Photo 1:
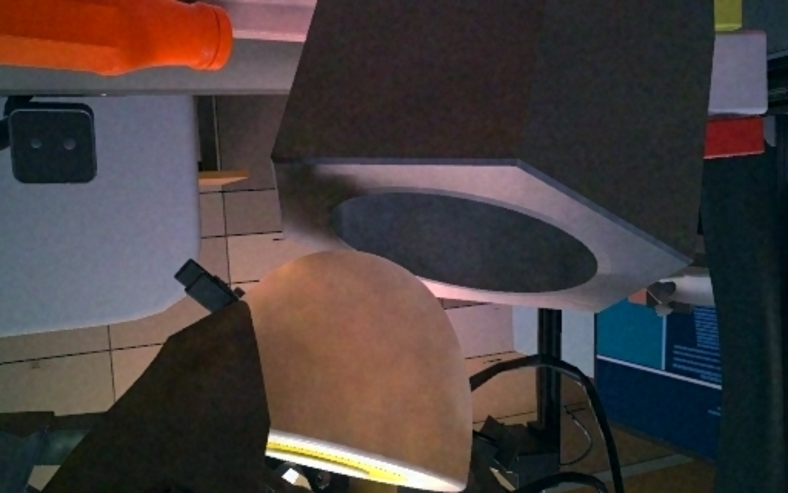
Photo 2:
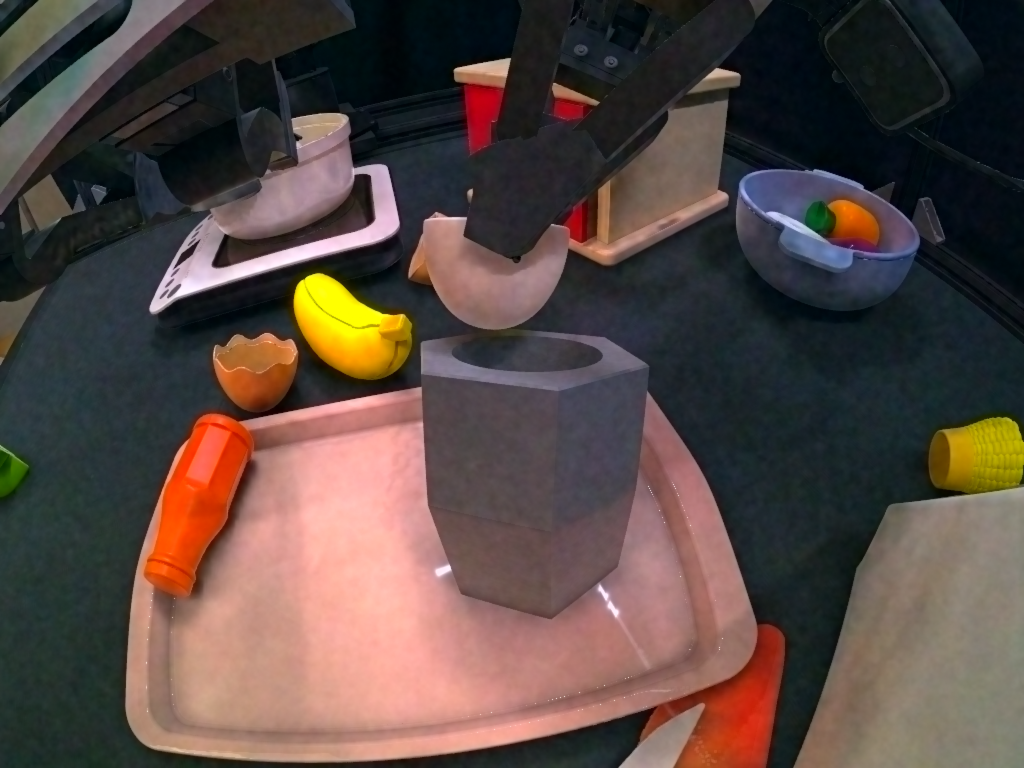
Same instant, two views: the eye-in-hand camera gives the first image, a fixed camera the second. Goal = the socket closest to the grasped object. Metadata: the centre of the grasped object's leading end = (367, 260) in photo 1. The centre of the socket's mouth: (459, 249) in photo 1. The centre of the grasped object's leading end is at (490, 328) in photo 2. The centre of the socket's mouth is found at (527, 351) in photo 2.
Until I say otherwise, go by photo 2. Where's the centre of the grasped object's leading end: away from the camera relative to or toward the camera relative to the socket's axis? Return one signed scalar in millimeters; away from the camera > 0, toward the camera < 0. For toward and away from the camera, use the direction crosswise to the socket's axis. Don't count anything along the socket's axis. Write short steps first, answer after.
Photo 2: leading end at (490, 328), socket at (527, 351)
Photo 1: leading end at (367, 260), socket at (459, 249)
Let g be the gap along the axis, d the offset away from photo 2's camera, and s the offset to the right in photo 2
s ≈ -9.9 mm
In photo 2 it looks 6.0 mm out along the axis: 0.97 g + 0.23 d + 0.01 s = 6.0
In photo 1 it looks -13.0 mm across the axis (right is positive): -0.68 d + 0.73 s = -13.0
Solving: g = 4.3 mm, d = 8.5 mm
Final answer: 8.5

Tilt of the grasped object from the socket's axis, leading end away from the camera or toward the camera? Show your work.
If it were straight, the grasped object would be seen about 79° from end-on
It's seen about 82° from end-on
Its back end leans 82 - 79 = 3° away from the camera, so its leading end points toward the camera
Final answer: toward

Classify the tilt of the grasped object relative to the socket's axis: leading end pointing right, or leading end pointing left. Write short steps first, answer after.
Leading end at (490, 328)
20 mm back along its center line: (495, 255)
If it were straight, that would be at (491, 255)
The difference has a component of 3.8 px right
At about 3.71 px/mm, that's 3.8 / 3.71 = 1.0 mm
Its back end leans asin(1.0 / 20) = 3° that way, so its leading end points left
Final answer: left

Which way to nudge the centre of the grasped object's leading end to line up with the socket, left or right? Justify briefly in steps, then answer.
Leading end at (490, 328), socket at (527, 351)
Gap along the axis ≈ 4.3 mm
Pushed straight in, it lands at (490, 343)
Its miss has a component of 36.9 px left
Scale that way ≈ 3.72 px/mm
Offset = 36.9 / 3.72 = 9.9 mm
Final answer: right
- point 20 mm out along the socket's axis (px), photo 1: (432, 383)
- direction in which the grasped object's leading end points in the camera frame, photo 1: [0.21, -0.91, 0.37]
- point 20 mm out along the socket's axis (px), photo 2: (528, 274)
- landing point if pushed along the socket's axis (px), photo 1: (374, 233)

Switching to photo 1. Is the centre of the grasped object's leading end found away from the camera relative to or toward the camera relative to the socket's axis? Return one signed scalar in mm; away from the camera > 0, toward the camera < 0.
1.4

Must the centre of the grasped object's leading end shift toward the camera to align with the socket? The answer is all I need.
yes

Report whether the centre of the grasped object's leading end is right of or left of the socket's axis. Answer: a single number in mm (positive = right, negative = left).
-12.9
